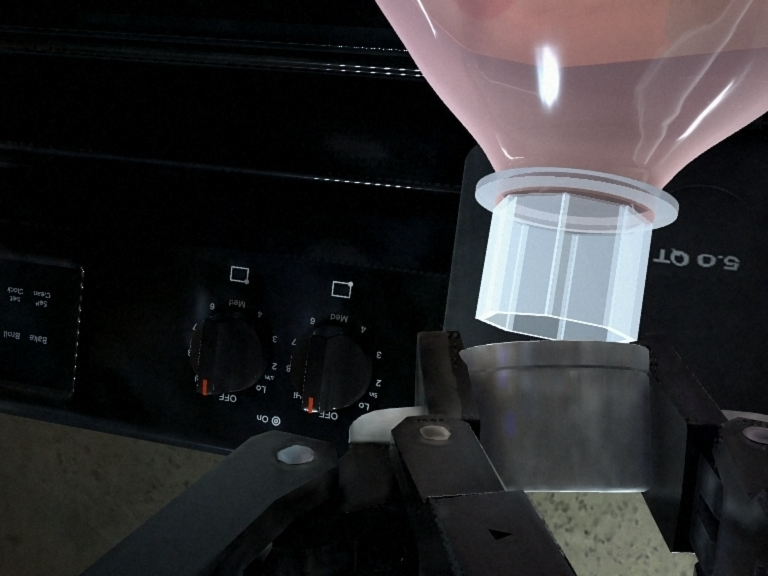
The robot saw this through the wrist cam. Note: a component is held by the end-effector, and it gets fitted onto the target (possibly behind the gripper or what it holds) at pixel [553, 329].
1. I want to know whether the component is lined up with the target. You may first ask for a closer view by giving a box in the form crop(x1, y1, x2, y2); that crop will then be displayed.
crop(410, 260, 700, 550)
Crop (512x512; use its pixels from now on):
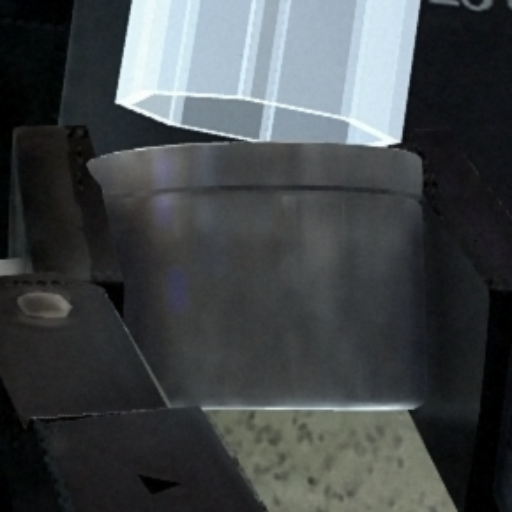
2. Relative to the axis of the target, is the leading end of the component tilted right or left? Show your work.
Leading end at (248, 160)
20 mm back along its center line: (257, 372)
If it were straight, that would be at (218, 369)
The difference has a component of 39.0 px right
At about 10.88 px/mm, that's 39.0 / 10.88 = 3.6 mm
Its back end leans asin(3.6 / 20) = 10° that way, so its leading end points left
Final answer: left
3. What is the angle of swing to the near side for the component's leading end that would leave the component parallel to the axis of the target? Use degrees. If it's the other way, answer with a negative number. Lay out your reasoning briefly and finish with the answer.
If it were straight, the component would be seen about 82° from end-on
It's seen about 82° from end-on
Its back end leans 82 - 82 = 0°
Final answer: 0
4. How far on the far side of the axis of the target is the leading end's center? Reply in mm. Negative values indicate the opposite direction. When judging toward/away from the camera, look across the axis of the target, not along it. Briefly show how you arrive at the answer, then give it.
Leading end at (248, 160), target at (252, 123)
Gap along the axis ≈ 3.0 mm
Pushed straight on, it lands at (253, 130)
Its miss has a component of 6.8 px to the far side
Scale that way ≈ 1.68 px/mm
Offset = 6.8 / 1.68 = 4.0 mm
Final answer: +4.0
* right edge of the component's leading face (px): (420, 156)
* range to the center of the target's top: 15.7 cm
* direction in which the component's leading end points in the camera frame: [0.00, -0.98, 0.22]
